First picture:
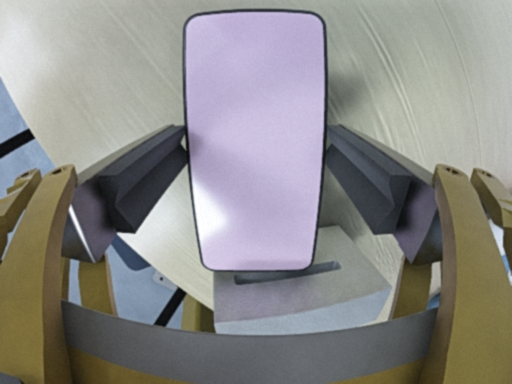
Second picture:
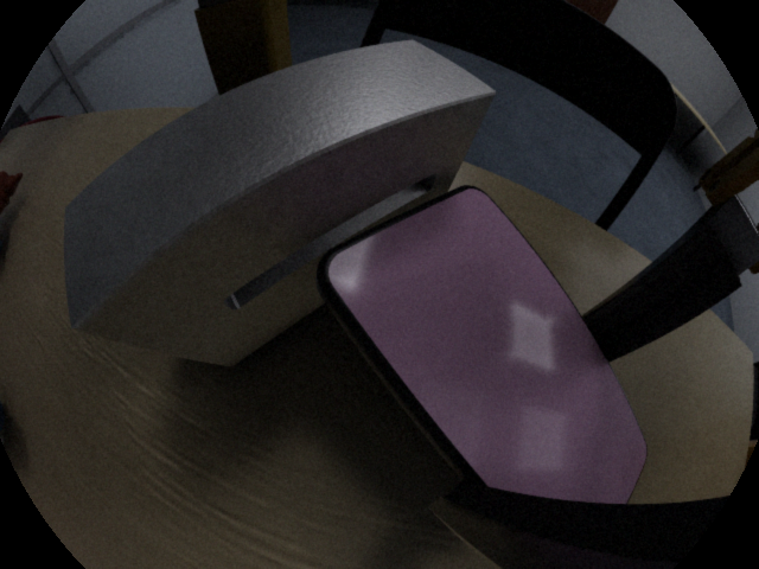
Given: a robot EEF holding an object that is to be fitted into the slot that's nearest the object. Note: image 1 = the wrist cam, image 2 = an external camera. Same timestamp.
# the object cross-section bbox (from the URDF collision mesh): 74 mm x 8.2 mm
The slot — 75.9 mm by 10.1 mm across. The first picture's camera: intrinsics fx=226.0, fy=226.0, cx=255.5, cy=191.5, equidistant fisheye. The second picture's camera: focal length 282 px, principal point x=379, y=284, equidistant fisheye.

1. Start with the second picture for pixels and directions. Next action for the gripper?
Turn the object 9.4° anticlockwise, as seen from its rear end. Shift the object 19 mm to the left and 12 mm toward the viewer. Then push it straight in.
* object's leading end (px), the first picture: x=257, y=269
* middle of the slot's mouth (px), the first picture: x=290, y=273
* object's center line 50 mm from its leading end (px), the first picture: x=256, y=200
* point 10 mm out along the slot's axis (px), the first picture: x=291, y=262
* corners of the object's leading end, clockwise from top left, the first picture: x=209, y=265, x=305, y=264, x=307, y=272, x=207, y=272
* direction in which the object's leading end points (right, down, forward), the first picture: [0.01, 0.94, 0.35]
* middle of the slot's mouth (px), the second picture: x=340, y=233
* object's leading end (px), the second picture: x=404, y=215
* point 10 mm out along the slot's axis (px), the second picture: x=360, y=259
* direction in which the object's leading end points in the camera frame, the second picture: [-0.60, -0.78, 0.19]
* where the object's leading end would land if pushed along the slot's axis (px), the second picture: x=397, y=206
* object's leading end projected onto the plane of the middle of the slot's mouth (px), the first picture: x=257, y=273
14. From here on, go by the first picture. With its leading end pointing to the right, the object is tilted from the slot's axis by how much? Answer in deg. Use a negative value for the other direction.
0.0
